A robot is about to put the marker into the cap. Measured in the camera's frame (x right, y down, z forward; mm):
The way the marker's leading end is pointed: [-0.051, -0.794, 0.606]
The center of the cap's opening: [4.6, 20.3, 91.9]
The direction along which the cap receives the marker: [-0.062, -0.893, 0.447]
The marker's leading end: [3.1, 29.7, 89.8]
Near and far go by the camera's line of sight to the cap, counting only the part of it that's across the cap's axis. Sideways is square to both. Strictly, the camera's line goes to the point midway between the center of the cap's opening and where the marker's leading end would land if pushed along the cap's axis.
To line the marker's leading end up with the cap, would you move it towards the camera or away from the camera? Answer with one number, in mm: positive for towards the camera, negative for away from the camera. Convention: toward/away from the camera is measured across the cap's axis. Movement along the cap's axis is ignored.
2.3
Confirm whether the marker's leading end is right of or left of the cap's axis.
Left
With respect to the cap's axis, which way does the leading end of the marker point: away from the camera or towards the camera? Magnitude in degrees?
Away, 11°
